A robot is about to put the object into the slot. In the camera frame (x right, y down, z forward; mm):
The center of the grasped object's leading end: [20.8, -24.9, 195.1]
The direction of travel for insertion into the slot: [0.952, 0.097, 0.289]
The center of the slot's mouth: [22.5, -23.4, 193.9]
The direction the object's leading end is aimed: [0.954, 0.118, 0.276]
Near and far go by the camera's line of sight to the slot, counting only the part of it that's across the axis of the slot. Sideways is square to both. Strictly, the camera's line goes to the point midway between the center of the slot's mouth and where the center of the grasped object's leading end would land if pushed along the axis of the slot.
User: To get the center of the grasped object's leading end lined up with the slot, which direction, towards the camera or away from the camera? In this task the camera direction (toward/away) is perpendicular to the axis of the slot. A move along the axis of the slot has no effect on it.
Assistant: towards
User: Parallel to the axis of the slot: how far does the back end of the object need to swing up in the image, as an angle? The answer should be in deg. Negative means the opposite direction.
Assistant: -1
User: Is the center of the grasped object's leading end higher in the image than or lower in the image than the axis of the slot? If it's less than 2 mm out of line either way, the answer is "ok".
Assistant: ok
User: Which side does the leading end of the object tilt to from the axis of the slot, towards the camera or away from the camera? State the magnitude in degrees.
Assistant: towards, 1°
